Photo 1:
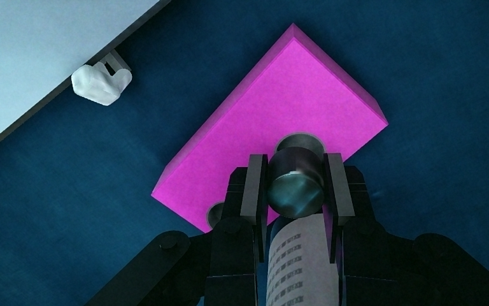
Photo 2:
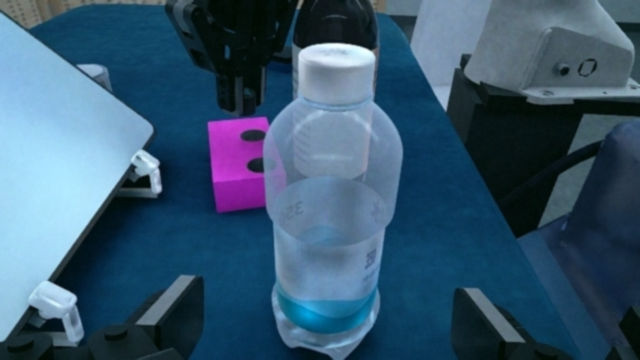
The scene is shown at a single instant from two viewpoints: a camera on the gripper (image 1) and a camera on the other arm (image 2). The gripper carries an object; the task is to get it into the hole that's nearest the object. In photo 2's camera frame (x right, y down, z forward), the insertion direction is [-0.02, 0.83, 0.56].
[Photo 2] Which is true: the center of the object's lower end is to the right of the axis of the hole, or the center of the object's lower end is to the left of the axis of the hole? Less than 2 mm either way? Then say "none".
Left

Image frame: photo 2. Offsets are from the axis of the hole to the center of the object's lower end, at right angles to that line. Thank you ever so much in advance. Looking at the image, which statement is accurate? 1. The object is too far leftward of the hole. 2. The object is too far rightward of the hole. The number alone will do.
1

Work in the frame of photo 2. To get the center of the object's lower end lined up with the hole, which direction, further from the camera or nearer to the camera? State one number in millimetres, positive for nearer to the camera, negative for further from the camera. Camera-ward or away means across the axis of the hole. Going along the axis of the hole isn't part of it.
2.7

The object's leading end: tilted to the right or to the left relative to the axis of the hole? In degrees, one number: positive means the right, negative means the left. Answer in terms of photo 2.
-3
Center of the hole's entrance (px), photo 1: [300, 155]
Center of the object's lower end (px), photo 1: [294, 169]
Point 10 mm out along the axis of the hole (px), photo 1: [300, 166]
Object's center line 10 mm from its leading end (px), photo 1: [295, 184]
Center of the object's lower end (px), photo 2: [243, 110]
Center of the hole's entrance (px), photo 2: [253, 135]
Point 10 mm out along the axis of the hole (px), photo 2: [252, 125]
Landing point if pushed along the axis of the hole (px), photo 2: [245, 134]
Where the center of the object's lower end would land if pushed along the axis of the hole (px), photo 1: [294, 142]
